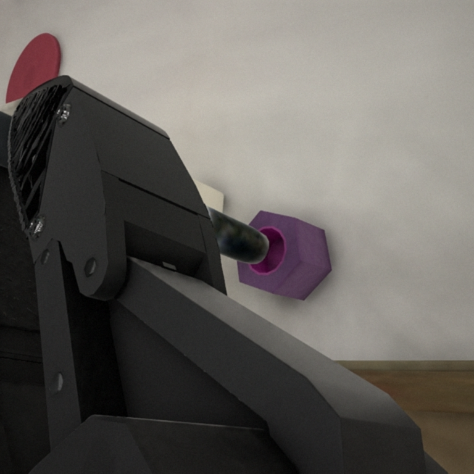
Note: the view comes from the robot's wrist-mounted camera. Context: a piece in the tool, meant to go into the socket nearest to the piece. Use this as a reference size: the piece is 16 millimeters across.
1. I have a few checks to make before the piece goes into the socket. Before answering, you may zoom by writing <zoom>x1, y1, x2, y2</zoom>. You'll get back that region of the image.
<zoom>200, 180, 340, 320</zoom>
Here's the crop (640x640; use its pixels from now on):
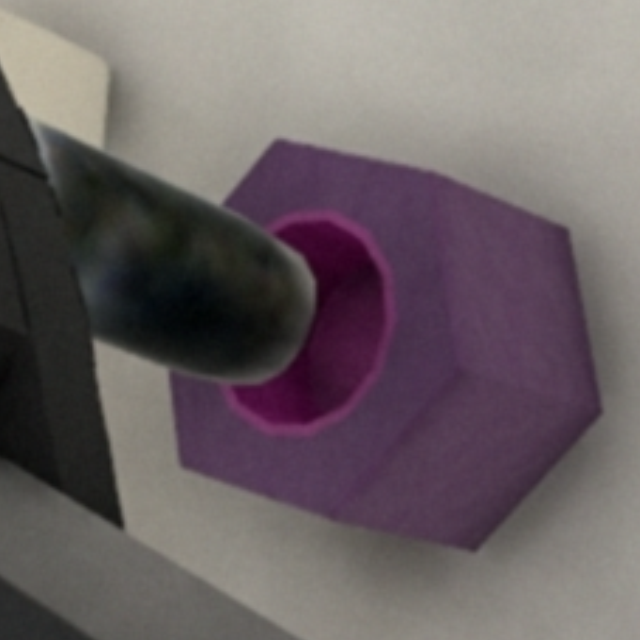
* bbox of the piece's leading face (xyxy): [210, 246, 322, 388]
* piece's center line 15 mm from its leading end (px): [160, 272]
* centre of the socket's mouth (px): [299, 322]
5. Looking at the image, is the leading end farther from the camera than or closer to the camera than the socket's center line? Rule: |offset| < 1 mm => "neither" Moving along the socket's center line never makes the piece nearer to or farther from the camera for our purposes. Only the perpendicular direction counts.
closer
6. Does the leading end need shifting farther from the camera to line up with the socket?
yes
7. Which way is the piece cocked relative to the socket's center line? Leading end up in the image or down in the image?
down
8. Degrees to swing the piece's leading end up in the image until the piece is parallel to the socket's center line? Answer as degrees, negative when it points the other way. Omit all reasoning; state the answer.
4
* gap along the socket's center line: 12 mm
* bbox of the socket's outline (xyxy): [218, 220, 385, 424]
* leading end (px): [265, 317]
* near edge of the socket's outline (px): [380, 347]
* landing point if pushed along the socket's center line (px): [338, 340]
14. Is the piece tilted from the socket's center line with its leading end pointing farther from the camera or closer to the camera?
closer
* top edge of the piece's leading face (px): [291, 247]
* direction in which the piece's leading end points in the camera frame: [0.67, 0.30, 0.68]
